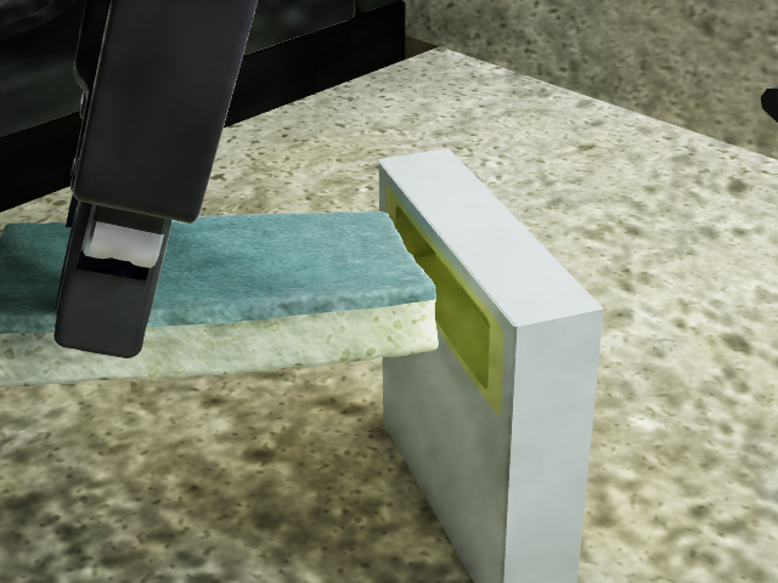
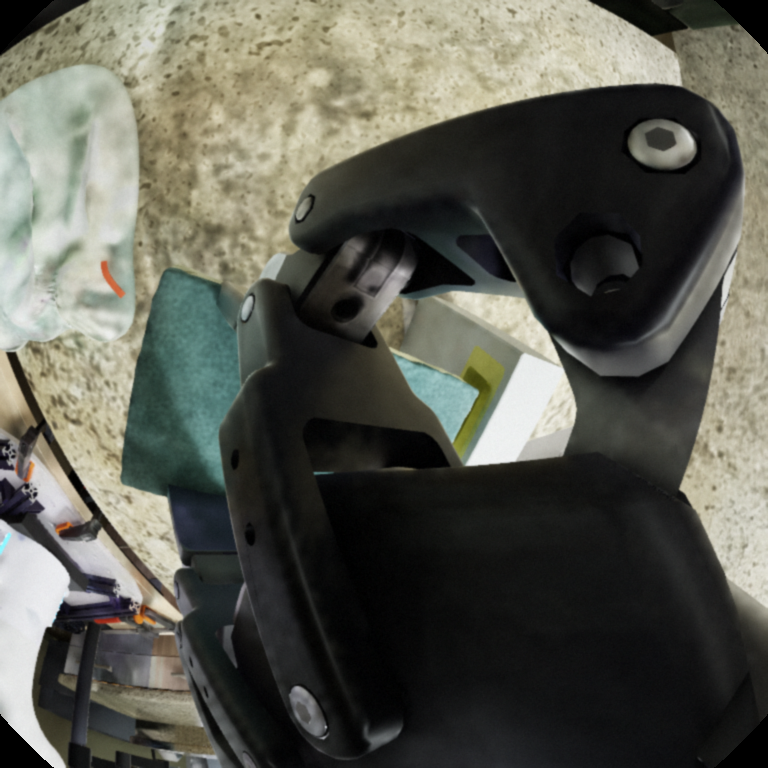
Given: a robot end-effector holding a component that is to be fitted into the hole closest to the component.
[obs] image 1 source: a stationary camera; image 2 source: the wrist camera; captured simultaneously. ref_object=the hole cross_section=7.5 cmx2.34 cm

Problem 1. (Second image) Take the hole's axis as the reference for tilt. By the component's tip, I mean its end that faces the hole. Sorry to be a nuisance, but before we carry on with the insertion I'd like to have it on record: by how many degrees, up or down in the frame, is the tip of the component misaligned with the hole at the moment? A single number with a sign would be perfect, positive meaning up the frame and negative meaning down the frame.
-4°
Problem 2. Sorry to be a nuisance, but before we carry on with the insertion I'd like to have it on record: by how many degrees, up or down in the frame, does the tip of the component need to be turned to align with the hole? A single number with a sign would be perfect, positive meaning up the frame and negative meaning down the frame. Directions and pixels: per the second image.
+4°
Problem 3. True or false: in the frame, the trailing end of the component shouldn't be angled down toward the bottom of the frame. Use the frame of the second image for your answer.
False
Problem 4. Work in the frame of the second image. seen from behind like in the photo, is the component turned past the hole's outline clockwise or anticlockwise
anticlockwise
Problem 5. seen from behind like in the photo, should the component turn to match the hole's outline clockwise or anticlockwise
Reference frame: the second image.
clockwise
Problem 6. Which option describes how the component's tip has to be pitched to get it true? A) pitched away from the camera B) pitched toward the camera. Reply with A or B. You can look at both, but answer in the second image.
B
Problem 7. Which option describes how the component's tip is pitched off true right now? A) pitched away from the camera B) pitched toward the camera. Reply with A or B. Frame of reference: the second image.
A
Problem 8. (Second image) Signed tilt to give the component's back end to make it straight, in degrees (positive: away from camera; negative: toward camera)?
+7°
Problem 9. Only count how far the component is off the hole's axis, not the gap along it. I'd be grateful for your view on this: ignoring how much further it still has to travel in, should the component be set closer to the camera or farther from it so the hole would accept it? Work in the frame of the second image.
farther
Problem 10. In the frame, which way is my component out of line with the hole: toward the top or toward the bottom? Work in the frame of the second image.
bottom
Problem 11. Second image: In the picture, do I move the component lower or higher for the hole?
Move it higher in the picture.
